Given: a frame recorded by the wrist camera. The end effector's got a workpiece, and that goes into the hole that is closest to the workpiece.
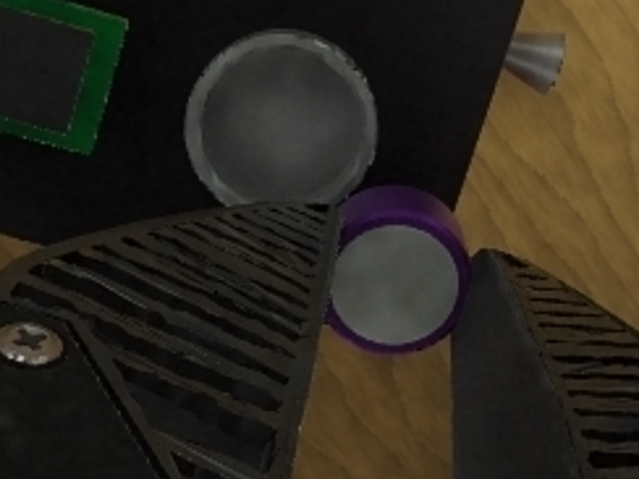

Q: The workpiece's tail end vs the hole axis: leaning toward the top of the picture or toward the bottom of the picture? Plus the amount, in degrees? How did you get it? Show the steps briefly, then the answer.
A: Leading end at (392, 254)
10 mm back along its center line: (394, 285)
If it were straight, that would be at (396, 278)
The difference has a component of 7.3 px toward the bottom of the picture
At about 8.42 px/mm, that's 7.3 / 8.42 = 0.9 mm
Its tail end leans asin(0.9 / 10) = 5° that way, so its leading end points toward the top of the picture
=> down, 5 degrees
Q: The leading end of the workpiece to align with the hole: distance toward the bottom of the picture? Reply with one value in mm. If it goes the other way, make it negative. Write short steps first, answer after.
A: Leading end at (392, 254), hole at (281, 130)
Gap along the axis ≈ 2.6 mm
Pushed straight in, it lands at (391, 248)
Its miss has a component of 120.5 px toward the bottom of the picture
Scale that way ≈ 8.03 px/mm
Offset = 120.5 / 8.03 = 15.0 mm
=> -15.0
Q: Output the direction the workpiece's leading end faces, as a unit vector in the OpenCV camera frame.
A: [-0.08, -0.29, 0.95]
